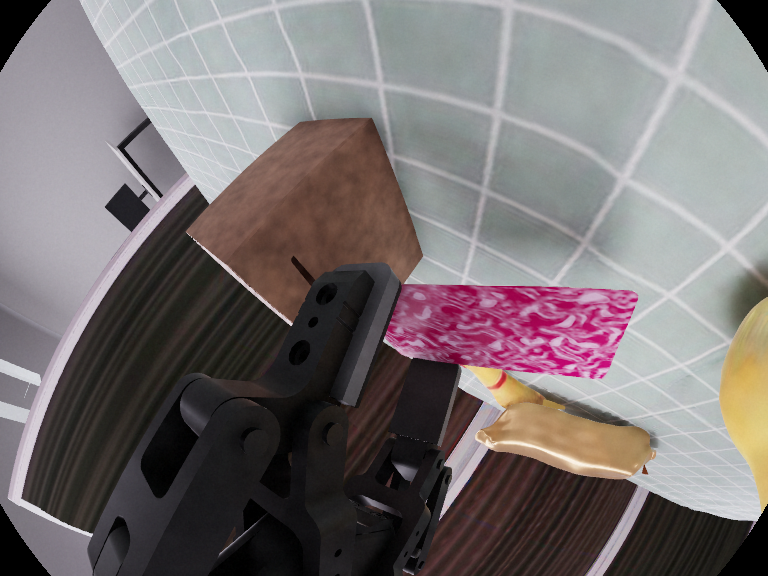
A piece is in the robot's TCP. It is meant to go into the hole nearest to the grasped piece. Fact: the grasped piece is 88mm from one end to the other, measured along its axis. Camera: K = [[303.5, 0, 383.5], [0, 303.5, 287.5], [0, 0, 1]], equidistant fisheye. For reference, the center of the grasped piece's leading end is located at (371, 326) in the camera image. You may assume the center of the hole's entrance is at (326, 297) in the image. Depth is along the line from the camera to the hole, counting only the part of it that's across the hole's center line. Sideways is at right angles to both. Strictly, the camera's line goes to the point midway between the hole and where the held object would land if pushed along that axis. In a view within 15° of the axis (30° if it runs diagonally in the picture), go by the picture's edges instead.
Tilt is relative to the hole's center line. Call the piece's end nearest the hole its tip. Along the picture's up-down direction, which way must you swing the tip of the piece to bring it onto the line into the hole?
Upward
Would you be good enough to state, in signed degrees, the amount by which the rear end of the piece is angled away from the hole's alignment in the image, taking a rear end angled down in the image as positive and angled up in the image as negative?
-18.3°
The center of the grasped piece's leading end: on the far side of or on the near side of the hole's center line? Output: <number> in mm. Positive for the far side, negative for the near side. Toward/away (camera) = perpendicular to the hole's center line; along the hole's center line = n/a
-6.6
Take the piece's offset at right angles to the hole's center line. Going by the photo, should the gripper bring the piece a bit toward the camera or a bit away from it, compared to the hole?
A bit away from the camera, 6.6 mm.
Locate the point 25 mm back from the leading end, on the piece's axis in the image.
(431, 332)
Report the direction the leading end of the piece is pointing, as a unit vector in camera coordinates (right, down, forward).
[-0.84, -0.03, 0.54]
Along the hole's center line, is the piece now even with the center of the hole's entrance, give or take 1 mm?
No
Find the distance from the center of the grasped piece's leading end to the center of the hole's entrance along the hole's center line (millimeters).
33.4 mm
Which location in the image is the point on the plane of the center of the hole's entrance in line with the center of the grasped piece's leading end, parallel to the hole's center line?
(317, 294)
